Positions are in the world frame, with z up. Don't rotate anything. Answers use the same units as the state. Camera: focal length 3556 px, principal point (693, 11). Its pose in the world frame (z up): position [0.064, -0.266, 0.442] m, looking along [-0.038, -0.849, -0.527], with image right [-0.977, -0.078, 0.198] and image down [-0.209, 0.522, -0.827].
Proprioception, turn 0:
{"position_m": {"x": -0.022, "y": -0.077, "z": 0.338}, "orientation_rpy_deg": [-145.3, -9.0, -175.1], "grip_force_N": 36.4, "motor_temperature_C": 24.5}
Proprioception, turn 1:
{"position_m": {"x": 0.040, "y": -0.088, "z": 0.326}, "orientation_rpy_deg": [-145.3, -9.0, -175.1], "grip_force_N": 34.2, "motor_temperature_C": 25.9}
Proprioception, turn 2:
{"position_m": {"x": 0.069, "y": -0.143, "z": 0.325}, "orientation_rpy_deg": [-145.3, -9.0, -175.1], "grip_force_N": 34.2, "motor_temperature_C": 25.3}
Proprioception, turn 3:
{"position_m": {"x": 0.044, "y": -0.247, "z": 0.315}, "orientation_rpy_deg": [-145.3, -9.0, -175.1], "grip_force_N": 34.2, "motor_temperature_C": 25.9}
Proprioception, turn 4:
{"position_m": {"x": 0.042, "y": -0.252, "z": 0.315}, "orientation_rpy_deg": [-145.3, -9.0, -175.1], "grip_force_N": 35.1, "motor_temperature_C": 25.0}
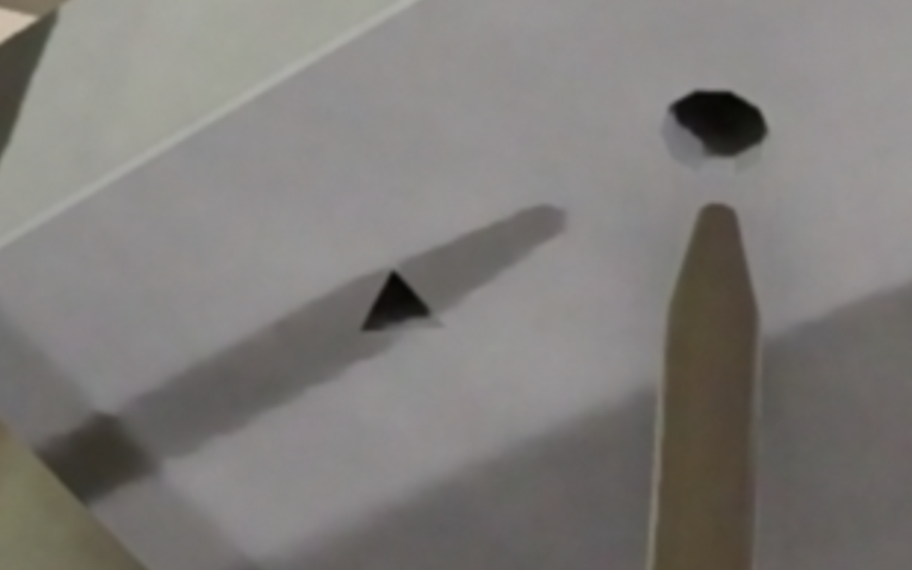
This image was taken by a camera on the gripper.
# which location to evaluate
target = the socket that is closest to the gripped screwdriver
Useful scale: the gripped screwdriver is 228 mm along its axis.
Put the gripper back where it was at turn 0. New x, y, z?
{"x": -0.022, "y": -0.077, "z": 0.338}

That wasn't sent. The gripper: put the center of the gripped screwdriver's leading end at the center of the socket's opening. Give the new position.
{"x": 0.043, "y": -0.261, "z": 0.315}
